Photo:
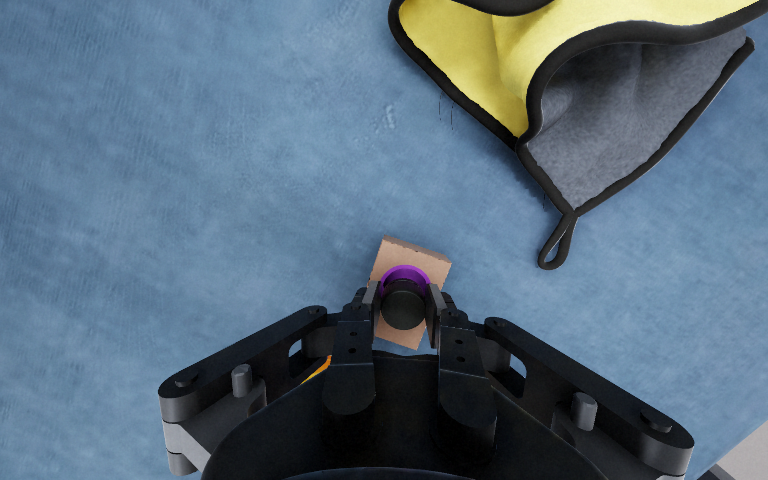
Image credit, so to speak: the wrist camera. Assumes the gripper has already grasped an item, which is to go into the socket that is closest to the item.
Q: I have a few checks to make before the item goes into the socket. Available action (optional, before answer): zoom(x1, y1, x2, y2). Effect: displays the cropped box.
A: zoom(350, 250, 450, 350)
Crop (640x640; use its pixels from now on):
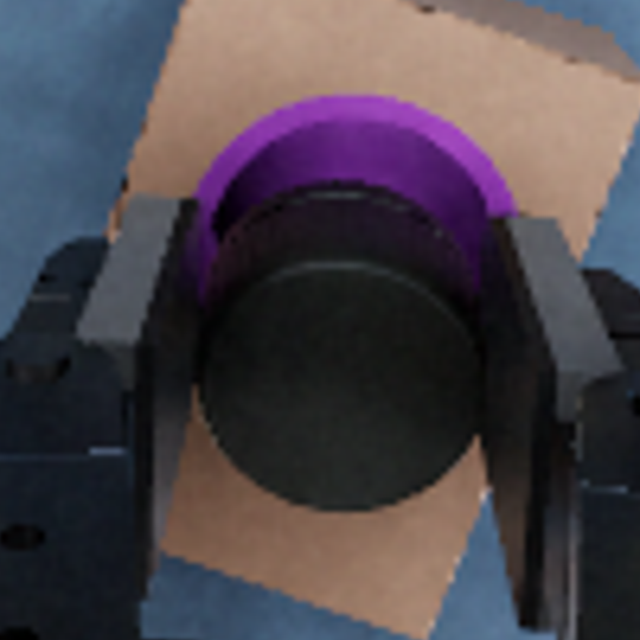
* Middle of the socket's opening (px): [352, 258]
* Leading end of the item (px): [339, 304]
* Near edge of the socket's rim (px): [343, 118]
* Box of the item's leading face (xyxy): [205, 179, 474, 423]
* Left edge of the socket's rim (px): [207, 265]
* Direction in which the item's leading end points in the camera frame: [0.06, -0.26, 0.97]
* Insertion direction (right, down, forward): [0.06, -0.17, 0.98]
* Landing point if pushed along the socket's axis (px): [338, 296]
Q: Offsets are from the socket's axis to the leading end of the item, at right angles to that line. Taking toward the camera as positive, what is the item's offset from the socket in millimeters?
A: -4 mm
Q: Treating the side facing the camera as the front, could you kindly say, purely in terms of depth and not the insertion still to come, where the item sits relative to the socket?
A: Behind it
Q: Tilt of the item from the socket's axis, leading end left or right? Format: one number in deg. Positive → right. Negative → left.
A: 0
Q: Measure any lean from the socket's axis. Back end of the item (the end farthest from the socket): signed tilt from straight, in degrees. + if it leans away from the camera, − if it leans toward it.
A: 5°
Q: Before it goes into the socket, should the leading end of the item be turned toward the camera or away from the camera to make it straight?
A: away
